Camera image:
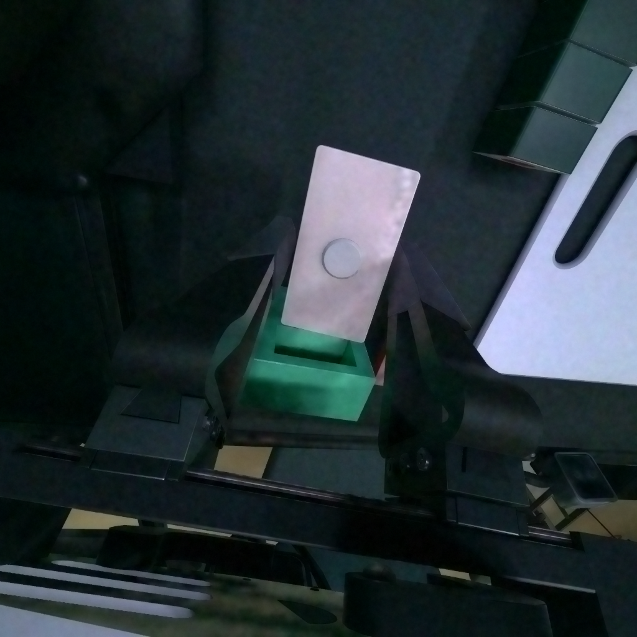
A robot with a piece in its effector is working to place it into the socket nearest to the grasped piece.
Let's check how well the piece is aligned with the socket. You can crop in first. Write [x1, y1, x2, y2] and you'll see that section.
[180, 140, 510, 470]
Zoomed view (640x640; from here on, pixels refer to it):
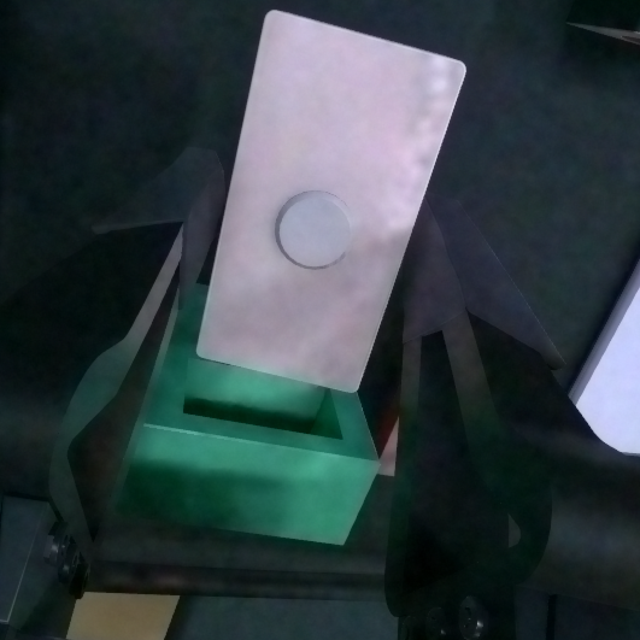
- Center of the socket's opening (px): (262, 396)
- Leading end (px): (277, 354)
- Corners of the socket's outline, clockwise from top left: (188, 357), (328, 383), (343, 440), (182, 413)
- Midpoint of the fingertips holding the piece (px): (322, 186)
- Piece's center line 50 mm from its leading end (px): (337, 148)
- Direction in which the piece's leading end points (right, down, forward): [-0.23, 0.84, 0.48]
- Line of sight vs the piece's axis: 60.5°
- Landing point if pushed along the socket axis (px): (257, 419)
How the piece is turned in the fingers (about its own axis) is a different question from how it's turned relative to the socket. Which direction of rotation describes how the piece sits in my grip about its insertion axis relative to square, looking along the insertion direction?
Clockwise
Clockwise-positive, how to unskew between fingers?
-5.2°
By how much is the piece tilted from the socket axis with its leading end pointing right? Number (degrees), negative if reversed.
1.2
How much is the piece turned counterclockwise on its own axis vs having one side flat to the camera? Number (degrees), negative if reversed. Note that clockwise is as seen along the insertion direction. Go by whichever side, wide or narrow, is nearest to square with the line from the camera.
2.0
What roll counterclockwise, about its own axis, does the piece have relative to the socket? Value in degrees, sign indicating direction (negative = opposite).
-10.6
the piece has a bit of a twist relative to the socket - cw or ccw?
cw
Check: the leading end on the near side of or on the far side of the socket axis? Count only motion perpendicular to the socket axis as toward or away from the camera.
Near side
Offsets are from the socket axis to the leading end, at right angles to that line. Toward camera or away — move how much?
11 mm away from the camera.
